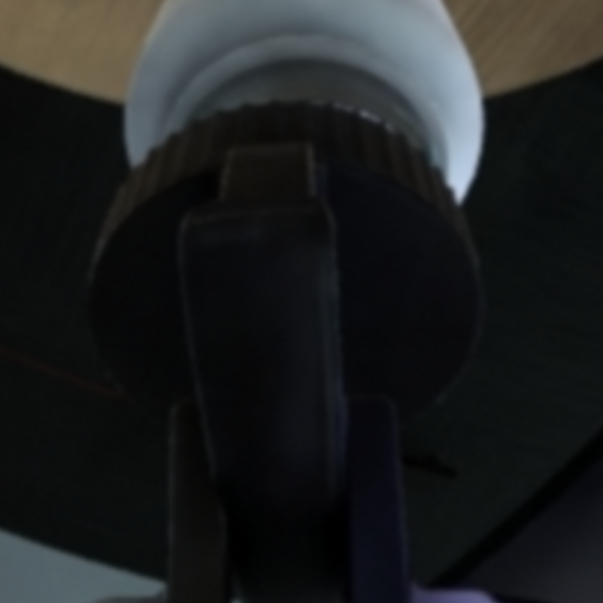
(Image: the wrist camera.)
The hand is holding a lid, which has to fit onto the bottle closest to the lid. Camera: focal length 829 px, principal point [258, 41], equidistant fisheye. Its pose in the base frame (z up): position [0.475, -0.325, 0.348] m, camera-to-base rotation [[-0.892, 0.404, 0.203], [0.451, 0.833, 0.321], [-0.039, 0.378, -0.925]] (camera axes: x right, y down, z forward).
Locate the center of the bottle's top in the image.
[305, 219]

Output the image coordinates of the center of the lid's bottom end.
[286, 261]

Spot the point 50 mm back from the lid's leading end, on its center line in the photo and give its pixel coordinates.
[286, 464]

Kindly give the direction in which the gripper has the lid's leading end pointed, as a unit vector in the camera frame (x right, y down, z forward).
[0.03, -0.36, 0.93]

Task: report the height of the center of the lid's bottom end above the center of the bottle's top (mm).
20 mm

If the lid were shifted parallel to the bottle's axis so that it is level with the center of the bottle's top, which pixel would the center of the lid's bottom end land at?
[287, 204]

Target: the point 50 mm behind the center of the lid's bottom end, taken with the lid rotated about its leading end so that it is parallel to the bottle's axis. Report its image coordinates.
[281, 467]

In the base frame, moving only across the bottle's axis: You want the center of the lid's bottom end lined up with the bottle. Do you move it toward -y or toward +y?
+y

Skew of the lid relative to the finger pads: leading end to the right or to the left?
right

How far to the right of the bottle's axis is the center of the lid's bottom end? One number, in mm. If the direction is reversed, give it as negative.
-4

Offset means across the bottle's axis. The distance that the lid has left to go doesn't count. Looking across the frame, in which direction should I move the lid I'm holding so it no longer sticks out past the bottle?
To the right.

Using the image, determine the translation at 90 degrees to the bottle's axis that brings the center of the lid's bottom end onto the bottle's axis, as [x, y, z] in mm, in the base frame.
[-2.0, 5.0, 0.0]

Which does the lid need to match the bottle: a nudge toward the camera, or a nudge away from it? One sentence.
It needs a nudge away from the camera.

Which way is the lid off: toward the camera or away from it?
Toward the camera, 4 mm.

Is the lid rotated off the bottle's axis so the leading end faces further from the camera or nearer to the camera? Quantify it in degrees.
further, 0.8 degrees

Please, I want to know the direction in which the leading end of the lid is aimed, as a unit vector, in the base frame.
[0.02, 0.01, -1.00]
